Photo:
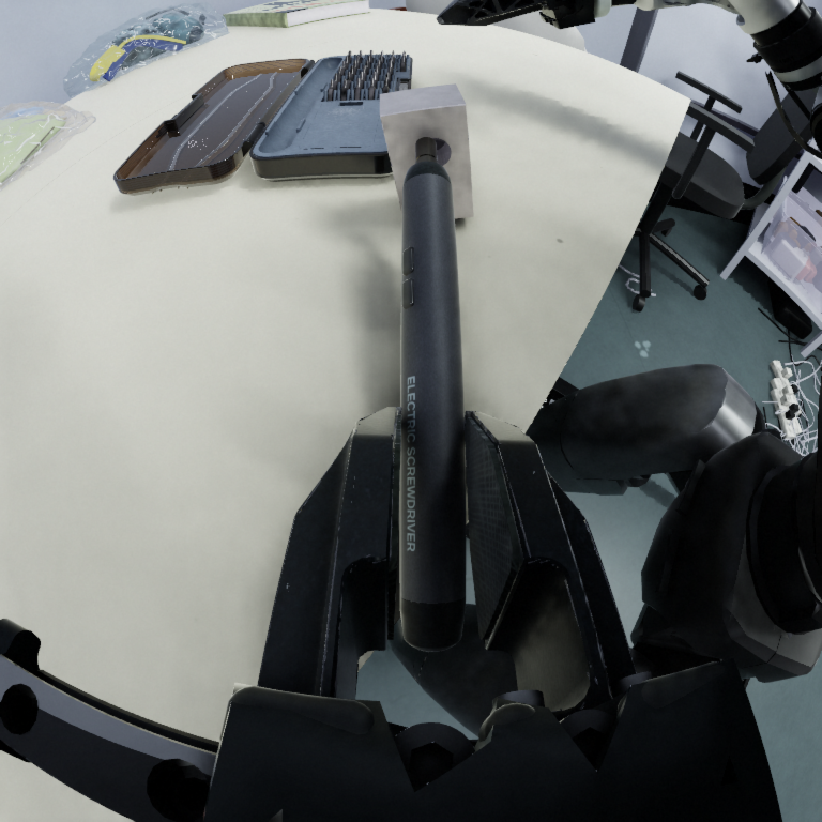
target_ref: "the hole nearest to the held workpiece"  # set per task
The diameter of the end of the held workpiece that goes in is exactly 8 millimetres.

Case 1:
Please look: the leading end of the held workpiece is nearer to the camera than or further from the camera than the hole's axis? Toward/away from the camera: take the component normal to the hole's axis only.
nearer
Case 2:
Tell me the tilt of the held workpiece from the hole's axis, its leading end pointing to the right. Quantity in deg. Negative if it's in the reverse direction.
6
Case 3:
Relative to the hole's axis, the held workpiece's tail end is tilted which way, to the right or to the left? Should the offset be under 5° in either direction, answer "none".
left
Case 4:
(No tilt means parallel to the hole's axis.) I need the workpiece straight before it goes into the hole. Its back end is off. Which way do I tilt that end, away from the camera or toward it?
Toward the camera.
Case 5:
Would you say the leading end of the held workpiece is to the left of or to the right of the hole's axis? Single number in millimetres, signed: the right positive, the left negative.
-1.9
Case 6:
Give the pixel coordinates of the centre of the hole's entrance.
x=433, y=153
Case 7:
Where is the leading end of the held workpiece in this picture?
x=425, y=143
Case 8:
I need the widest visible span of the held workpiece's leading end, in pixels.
21 px
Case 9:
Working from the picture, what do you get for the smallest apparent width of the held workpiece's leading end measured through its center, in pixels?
15 px
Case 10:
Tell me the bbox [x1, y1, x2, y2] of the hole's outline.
[415, 138, 451, 168]
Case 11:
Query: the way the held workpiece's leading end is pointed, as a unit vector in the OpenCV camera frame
[0.00, -0.98, 0.21]
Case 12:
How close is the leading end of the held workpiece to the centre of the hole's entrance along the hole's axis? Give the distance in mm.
1.8 mm
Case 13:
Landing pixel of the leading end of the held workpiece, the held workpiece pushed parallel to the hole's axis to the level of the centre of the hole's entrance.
x=425, y=141
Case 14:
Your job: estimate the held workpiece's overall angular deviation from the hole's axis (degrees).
14°
